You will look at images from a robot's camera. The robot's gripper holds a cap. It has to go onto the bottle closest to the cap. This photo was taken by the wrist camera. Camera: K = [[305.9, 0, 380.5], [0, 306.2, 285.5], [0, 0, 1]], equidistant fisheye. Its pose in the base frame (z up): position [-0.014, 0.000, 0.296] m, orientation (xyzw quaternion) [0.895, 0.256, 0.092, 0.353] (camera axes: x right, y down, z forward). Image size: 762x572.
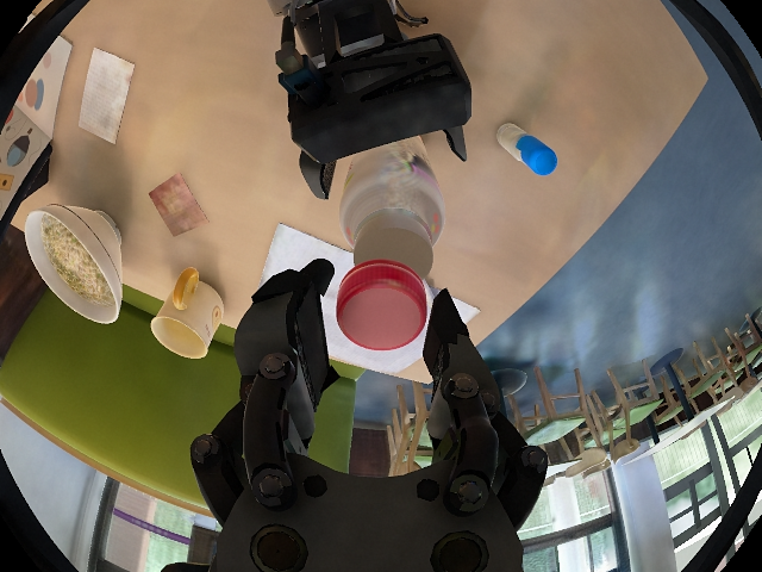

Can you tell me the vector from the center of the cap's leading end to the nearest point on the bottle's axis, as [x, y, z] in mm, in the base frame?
[-2.9, 14.6, 0.0]
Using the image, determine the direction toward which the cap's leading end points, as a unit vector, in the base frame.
[0.09, -0.14, -0.99]
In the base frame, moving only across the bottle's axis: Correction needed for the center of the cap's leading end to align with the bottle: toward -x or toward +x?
-x
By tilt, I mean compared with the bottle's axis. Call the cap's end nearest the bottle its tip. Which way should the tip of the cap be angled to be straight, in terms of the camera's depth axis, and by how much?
Toward the camera, 9°
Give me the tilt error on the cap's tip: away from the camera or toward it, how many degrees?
Away from the camera, 9°
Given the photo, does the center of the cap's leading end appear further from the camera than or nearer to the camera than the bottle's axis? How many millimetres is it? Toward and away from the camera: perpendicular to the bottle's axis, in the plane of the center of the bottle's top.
Further, 13.9 mm
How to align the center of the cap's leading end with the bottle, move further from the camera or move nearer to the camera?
Nearer
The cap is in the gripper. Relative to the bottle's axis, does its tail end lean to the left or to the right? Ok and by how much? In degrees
0°
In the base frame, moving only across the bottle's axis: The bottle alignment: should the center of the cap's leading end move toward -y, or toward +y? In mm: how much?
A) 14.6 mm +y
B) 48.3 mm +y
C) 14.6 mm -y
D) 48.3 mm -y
A
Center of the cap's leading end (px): (381, 296)
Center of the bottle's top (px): (393, 262)
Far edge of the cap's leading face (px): (382, 329)
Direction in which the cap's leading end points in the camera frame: [0.02, -0.55, 0.84]
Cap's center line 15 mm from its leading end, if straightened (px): (381, 320)
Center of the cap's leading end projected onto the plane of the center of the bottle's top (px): (382, 284)
